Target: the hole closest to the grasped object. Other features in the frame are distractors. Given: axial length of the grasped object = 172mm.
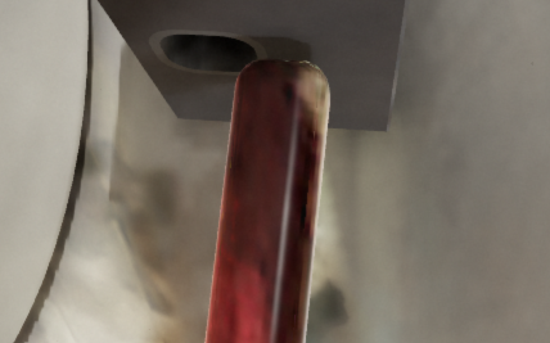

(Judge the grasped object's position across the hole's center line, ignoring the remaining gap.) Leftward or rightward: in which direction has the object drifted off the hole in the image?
Rightward
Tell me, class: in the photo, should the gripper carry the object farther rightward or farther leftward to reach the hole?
It should carry it farther leftward.
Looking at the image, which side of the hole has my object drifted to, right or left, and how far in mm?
Right, 12.8 mm
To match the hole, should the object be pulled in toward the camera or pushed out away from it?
Pushed out
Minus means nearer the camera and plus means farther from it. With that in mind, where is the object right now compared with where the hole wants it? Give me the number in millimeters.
-6.0 mm
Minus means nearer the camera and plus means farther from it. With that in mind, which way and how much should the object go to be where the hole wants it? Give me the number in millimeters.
+6.0 mm
